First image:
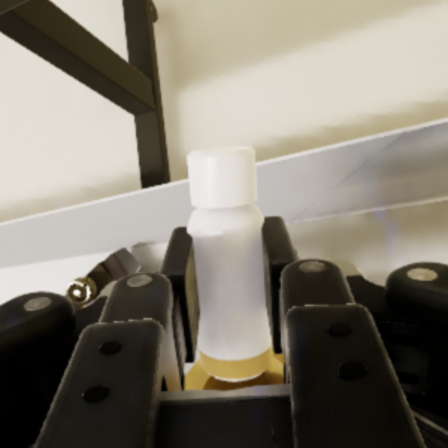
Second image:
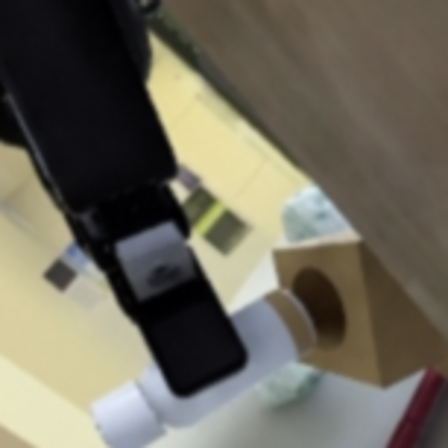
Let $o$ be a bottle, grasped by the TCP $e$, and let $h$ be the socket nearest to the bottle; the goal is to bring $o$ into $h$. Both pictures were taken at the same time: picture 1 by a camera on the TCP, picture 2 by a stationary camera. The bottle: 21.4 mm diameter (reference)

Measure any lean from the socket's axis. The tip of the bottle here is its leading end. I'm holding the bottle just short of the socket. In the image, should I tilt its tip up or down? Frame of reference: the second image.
Down
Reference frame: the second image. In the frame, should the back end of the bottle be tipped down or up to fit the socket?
up
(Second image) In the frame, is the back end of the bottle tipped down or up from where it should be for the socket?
down
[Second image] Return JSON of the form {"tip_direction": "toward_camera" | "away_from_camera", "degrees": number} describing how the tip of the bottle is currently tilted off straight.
{"tip_direction": "toward_camera", "degrees": 12}
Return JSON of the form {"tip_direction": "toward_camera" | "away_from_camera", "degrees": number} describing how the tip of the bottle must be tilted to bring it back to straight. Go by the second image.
{"tip_direction": "away_from_camera", "degrees": 12}
